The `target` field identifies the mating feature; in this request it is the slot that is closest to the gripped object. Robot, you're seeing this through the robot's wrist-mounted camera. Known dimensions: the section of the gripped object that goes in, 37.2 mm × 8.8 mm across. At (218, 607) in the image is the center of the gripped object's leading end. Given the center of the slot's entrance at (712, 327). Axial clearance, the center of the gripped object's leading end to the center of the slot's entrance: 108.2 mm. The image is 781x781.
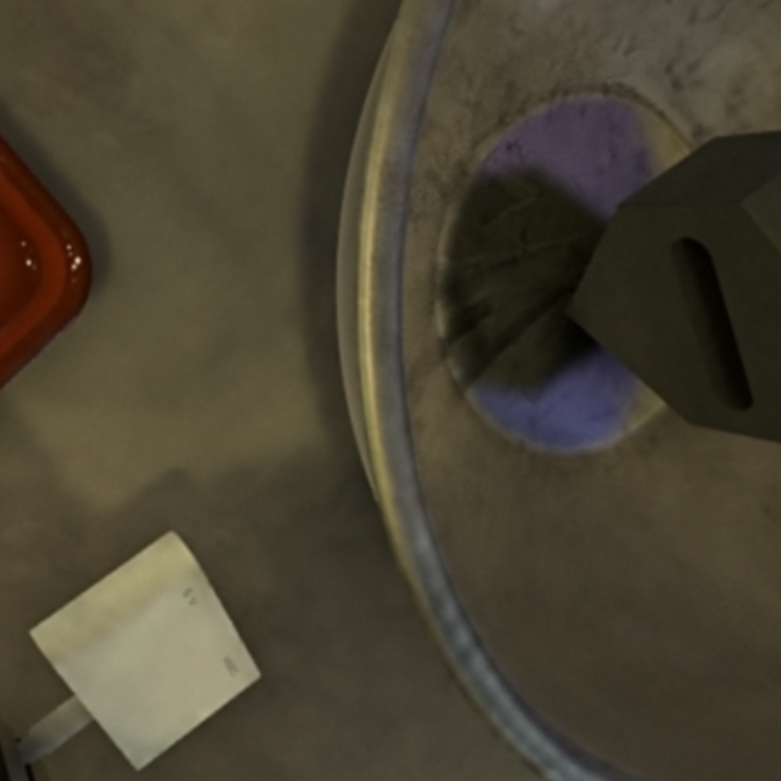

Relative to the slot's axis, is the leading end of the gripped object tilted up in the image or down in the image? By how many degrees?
0°

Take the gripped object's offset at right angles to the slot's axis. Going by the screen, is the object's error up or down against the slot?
The error is up on the screen.

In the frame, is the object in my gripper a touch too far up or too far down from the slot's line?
up

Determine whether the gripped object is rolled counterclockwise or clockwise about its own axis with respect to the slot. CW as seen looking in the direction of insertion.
Clockwise
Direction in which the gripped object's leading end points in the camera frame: [0.79, -0.58, 0.22]
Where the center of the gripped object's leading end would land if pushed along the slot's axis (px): (672, 273)
